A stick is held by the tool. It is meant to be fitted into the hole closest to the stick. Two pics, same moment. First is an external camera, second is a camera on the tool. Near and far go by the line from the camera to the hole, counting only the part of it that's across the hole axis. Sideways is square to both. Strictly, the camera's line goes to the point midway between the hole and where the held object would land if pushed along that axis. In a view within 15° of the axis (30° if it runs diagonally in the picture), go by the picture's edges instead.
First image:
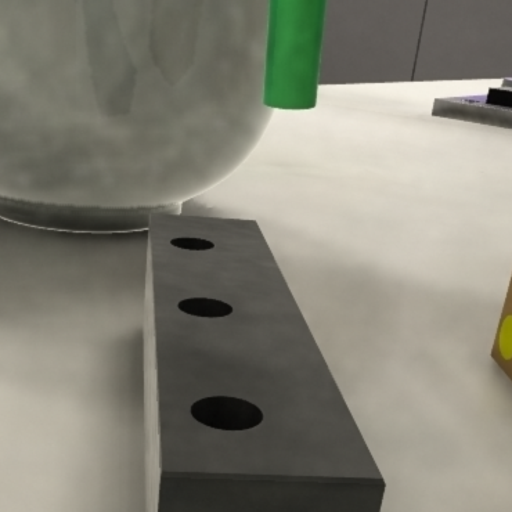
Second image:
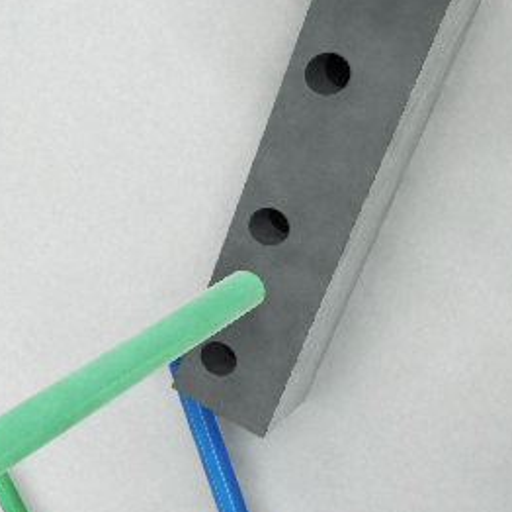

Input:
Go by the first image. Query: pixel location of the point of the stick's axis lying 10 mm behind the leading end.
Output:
(295, 32)

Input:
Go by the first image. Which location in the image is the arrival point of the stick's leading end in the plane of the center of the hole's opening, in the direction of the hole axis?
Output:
(263, 314)

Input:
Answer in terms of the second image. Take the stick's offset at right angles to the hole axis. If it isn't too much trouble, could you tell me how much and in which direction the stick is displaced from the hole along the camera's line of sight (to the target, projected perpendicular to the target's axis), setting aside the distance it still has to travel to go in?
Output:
4.0 mm toward the camera

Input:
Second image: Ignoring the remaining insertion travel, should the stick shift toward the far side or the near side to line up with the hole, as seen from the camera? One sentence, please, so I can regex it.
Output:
It should shift toward the far side.

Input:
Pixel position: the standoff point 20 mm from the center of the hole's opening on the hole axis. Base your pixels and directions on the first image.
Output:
(215, 189)

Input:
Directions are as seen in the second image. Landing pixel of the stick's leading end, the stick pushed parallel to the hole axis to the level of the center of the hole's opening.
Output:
(306, 250)

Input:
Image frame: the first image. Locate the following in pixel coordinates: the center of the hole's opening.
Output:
(205, 307)

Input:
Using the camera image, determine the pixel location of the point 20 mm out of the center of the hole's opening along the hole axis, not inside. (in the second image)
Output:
(233, 246)

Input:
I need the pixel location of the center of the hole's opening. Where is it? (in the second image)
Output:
(268, 227)

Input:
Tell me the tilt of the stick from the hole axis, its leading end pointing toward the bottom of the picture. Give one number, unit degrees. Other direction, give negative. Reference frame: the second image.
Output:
0.0

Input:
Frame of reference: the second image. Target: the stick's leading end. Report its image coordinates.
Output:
(245, 288)

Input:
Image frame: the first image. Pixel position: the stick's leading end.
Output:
(289, 103)

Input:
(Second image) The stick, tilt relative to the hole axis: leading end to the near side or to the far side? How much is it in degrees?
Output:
6.0 degrees to the near side

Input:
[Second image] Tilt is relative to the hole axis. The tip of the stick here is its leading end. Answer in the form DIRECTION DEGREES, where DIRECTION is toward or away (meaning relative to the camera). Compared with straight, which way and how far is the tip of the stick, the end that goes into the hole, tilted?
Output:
toward 6.0
